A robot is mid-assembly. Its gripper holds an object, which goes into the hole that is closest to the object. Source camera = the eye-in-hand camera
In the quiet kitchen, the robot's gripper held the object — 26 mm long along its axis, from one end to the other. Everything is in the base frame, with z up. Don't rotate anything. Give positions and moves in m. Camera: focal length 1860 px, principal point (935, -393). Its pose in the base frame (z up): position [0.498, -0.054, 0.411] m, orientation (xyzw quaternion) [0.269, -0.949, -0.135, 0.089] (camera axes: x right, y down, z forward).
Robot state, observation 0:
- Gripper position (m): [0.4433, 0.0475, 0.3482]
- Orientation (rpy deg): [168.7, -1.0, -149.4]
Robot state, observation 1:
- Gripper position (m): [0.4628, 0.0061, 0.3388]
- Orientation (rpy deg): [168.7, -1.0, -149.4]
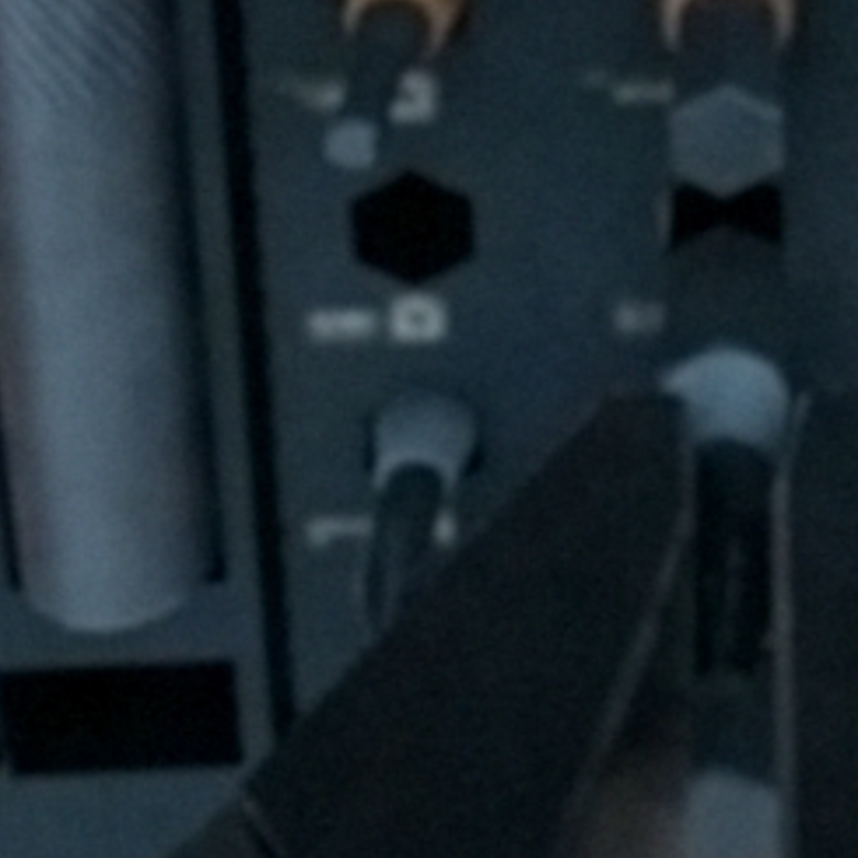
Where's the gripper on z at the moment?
0.3388 m
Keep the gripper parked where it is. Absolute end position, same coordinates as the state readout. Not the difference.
[0.4628, 0.0061, 0.3388]
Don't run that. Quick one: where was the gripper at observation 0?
[0.4433, 0.0475, 0.3482]
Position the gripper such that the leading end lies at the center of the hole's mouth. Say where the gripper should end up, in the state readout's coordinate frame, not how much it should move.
[0.4614, 0.0087, 0.3302]
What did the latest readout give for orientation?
[168.7, -1.0, -149.4]
